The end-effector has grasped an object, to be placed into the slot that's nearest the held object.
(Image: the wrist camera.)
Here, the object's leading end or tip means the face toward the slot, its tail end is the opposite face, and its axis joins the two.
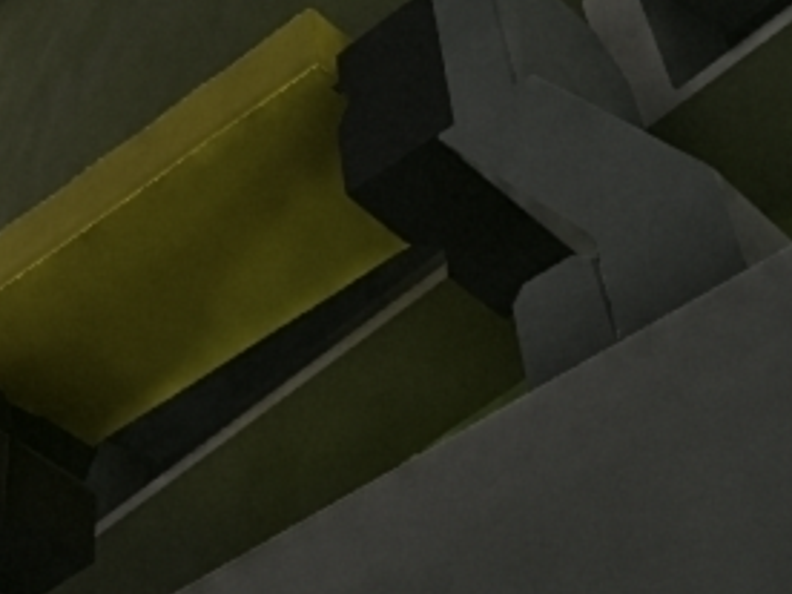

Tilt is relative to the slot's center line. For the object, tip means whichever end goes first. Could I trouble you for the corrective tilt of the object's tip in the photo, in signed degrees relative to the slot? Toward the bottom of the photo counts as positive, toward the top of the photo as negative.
-8°
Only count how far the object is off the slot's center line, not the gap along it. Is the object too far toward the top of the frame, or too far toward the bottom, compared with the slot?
Too far toward the top
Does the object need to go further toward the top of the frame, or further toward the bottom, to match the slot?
Further toward the bottom
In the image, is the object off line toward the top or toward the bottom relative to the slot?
Toward the top
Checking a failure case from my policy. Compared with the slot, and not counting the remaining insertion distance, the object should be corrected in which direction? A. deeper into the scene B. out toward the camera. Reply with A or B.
A
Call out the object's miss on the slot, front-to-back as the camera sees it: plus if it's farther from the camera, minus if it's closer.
-10 mm
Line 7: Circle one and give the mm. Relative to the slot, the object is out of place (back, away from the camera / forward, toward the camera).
Forward, toward the camera, 10 mm
